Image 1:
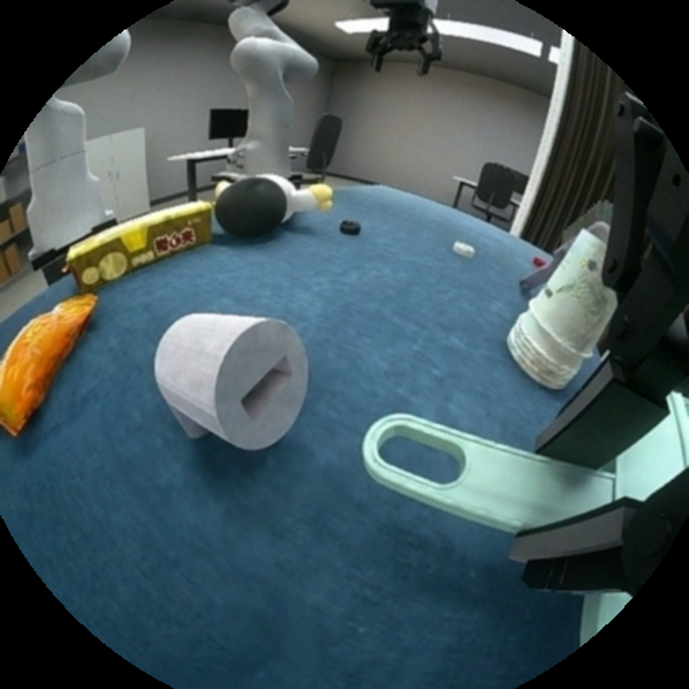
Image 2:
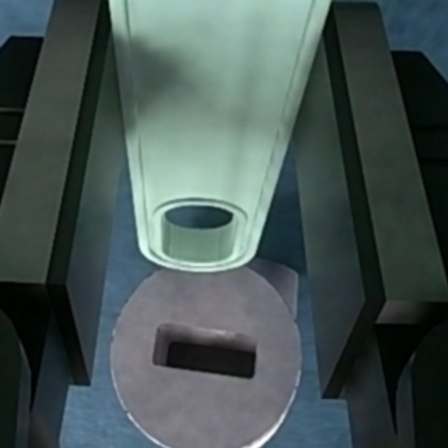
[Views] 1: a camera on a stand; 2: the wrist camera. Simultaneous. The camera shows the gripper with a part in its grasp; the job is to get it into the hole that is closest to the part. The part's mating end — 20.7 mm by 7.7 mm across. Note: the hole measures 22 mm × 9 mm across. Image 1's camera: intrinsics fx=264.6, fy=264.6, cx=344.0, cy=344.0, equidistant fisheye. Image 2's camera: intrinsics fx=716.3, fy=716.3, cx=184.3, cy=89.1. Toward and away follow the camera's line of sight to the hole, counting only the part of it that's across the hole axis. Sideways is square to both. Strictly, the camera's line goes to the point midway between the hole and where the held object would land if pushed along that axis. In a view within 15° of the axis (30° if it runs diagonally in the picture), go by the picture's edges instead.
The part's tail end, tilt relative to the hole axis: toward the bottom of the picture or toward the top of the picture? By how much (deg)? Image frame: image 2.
up, 7°
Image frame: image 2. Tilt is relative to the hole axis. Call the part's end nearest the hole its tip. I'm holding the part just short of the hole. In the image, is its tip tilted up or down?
Down
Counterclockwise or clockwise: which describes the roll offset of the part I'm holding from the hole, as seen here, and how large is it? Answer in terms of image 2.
Counterclockwise, 6°.
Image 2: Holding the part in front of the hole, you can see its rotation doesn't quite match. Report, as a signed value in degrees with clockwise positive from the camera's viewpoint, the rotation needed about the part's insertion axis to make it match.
+6 degrees
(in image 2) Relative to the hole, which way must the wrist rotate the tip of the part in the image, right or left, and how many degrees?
Right, 6 degrees
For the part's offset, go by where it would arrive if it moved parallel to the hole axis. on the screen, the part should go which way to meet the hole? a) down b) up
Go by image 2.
a
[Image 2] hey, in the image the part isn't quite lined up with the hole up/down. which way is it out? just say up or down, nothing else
up
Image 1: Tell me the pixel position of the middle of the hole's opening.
(269, 387)
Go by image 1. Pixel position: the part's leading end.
(367, 436)
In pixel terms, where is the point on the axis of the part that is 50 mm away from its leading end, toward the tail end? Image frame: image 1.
(532, 496)
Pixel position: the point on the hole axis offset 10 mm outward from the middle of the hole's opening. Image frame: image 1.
(294, 394)
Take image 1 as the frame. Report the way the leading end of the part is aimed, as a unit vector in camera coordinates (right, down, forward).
[-0.85, -0.27, 0.45]
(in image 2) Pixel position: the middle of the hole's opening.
(204, 350)
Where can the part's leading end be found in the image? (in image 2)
(196, 253)
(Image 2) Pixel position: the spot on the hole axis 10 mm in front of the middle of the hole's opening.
(201, 342)
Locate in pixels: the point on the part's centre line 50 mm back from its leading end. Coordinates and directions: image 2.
(209, 104)
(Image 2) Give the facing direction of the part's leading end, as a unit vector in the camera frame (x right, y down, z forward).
[-0.02, 0.57, 0.82]
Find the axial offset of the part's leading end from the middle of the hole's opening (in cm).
3.03 cm
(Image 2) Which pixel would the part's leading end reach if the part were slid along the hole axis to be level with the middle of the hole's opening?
(205, 290)
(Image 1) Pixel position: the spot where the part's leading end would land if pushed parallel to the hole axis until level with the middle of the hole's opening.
(284, 411)
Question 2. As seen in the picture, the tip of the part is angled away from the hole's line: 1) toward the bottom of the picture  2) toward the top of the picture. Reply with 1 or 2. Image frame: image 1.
2
